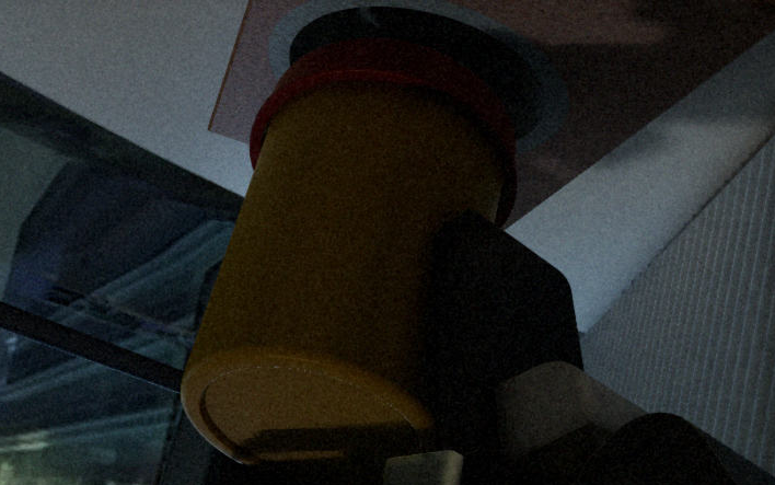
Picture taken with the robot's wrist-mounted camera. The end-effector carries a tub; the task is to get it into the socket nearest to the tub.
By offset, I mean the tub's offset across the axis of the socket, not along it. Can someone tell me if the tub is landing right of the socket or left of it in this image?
It's landing left of it.
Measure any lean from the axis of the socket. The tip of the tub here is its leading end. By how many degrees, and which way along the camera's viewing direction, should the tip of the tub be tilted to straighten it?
18° toward the camera
